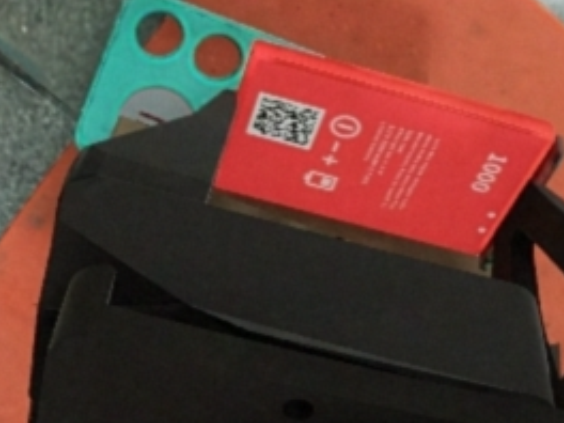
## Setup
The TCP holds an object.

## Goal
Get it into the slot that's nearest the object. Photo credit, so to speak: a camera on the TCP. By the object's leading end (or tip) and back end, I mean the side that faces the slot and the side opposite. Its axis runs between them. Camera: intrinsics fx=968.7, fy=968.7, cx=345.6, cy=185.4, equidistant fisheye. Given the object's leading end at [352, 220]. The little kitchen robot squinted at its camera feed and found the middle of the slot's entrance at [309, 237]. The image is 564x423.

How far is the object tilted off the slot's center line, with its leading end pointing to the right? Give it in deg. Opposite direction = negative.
4
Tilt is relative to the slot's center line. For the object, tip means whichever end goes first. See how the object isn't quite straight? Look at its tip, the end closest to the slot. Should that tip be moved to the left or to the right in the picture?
Left
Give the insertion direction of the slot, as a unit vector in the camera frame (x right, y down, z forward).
[-0.42, 0.70, 0.58]
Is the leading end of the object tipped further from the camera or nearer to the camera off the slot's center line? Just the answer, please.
further
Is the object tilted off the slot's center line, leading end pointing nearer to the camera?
no
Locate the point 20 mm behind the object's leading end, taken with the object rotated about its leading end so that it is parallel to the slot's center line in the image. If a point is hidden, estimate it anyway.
[389, 158]
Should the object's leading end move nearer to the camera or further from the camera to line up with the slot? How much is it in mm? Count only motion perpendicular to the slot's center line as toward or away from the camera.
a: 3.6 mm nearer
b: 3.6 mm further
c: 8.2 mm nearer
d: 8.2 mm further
c
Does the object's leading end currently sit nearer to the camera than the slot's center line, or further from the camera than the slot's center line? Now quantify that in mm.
8.2 mm further
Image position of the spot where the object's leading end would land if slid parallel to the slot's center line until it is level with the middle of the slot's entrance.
[344, 232]
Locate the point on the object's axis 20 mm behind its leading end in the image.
[379, 163]
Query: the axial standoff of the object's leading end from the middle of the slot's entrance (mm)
4.4
